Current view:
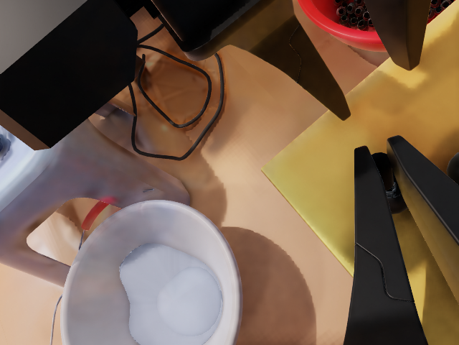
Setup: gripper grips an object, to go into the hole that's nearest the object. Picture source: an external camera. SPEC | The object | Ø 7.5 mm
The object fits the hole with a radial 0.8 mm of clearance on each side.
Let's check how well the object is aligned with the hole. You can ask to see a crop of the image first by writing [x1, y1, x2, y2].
[330, 130, 430, 230]
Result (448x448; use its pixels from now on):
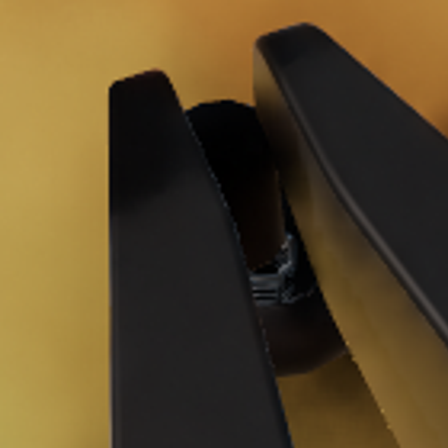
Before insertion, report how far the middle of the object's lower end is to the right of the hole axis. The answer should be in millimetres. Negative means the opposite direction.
-2.4
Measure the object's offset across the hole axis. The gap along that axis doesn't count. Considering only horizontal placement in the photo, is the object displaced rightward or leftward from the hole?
It's displaced leftward.
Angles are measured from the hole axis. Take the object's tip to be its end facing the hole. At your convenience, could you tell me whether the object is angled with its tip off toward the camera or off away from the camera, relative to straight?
Toward
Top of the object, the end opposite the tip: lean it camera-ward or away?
Camera-ward
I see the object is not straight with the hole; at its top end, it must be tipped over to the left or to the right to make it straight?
It must be tipped to the right.
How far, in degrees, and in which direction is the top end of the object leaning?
4° to the left
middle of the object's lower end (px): (233, 239)
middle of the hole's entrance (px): (266, 248)
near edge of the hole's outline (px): (268, 303)
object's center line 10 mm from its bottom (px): (220, 156)
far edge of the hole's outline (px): (264, 194)
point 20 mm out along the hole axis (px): (266, 169)
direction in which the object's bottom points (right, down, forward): [0.36, 0.64, 0.68]
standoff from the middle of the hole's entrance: 4.5 mm
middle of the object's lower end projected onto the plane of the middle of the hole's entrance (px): (234, 255)
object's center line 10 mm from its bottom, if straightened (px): (231, 201)
